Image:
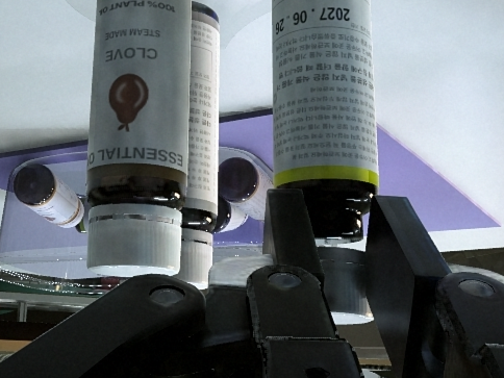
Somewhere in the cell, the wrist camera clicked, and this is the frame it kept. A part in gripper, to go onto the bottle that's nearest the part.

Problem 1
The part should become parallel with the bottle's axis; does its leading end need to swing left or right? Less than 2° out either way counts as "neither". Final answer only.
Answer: neither
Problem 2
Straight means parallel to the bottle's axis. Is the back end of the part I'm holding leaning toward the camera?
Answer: Yes.
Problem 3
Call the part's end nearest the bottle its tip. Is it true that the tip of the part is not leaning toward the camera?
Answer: Yes
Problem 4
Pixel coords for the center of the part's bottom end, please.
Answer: [324, 255]
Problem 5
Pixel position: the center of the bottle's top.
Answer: [327, 238]
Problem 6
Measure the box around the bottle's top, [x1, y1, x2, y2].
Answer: [291, 232, 363, 244]
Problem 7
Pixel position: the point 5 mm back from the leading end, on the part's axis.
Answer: [325, 278]
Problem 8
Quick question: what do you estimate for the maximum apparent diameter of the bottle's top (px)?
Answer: 72 px
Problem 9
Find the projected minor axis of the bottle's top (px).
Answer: 12 px
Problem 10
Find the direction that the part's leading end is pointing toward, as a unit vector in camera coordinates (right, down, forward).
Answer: [0.06, -0.94, 0.33]
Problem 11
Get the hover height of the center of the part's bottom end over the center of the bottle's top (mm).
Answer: 3.8 mm
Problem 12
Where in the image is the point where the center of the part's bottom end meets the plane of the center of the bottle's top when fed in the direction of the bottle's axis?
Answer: [324, 239]
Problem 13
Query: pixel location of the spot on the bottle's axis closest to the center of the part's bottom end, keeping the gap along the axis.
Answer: [327, 255]
